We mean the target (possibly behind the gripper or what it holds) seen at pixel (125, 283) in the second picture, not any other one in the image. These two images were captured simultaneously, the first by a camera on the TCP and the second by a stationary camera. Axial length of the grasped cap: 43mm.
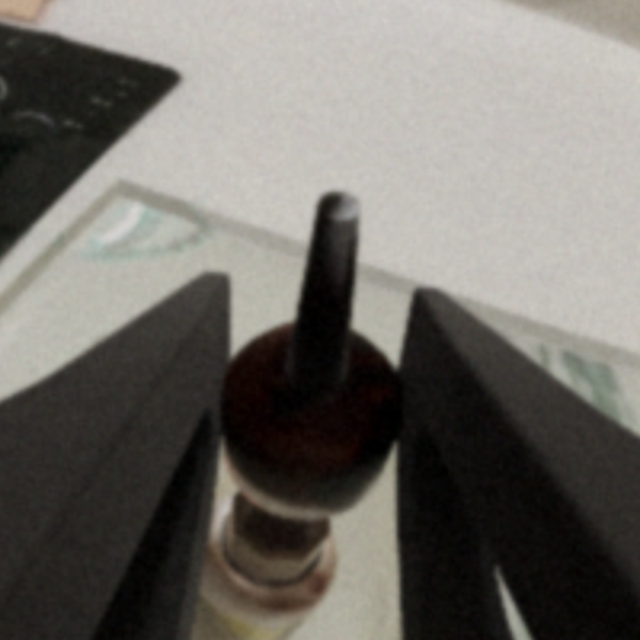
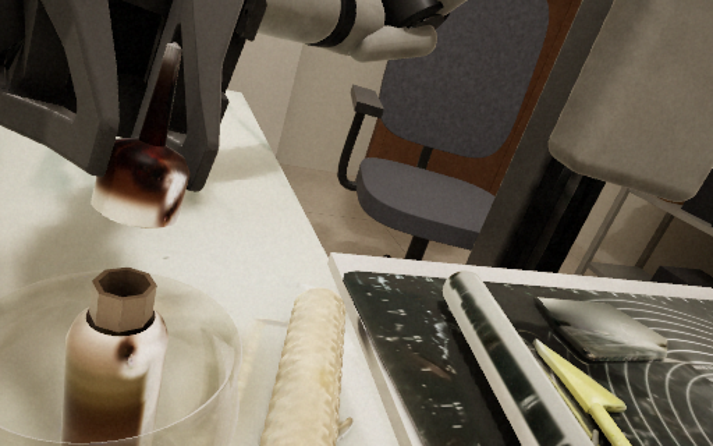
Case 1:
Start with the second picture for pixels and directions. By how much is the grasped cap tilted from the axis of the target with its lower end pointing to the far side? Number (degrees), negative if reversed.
-7
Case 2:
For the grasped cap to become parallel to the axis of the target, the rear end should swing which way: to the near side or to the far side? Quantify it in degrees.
Near side, 7°
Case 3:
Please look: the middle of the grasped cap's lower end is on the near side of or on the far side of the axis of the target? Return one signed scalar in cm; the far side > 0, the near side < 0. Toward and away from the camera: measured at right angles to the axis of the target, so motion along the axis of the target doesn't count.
0.02
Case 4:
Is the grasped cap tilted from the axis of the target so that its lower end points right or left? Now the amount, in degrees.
Left, 5°
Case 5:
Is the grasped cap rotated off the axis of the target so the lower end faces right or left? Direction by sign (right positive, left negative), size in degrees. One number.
-5
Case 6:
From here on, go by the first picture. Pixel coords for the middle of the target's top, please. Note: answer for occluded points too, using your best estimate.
[282, 515]
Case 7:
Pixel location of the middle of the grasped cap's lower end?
[304, 449]
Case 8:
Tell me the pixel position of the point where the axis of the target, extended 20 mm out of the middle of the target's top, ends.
[306, 452]
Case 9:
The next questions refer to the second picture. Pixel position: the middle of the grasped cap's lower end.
[135, 214]
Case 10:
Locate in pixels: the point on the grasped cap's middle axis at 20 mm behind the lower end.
[153, 138]
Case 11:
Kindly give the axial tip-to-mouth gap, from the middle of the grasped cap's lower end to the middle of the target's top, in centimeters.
2.09 cm
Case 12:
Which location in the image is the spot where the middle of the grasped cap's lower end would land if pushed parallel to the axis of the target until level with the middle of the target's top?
[126, 282]
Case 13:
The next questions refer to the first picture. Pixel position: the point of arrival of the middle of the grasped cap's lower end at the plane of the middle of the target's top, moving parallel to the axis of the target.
[279, 515]
